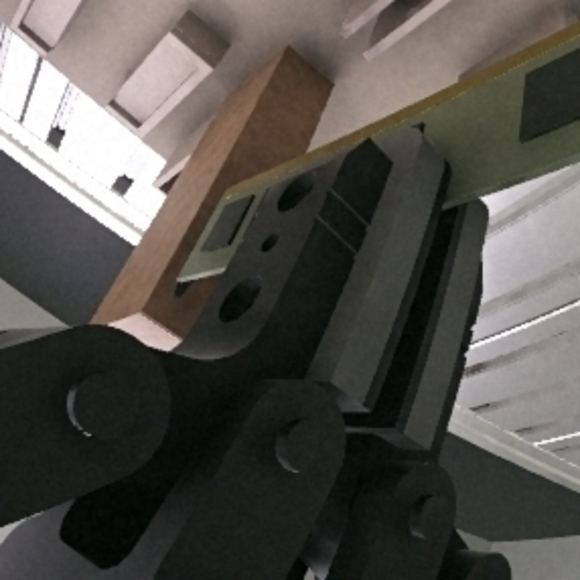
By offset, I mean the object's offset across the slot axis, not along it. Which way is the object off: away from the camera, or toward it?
toward
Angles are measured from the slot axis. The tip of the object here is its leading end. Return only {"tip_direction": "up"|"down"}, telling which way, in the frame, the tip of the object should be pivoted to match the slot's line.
{"tip_direction": "down"}
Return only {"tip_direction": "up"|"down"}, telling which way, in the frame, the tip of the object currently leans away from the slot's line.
{"tip_direction": "up"}
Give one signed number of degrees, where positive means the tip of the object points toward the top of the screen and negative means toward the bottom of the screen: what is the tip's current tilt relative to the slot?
6
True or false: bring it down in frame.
True
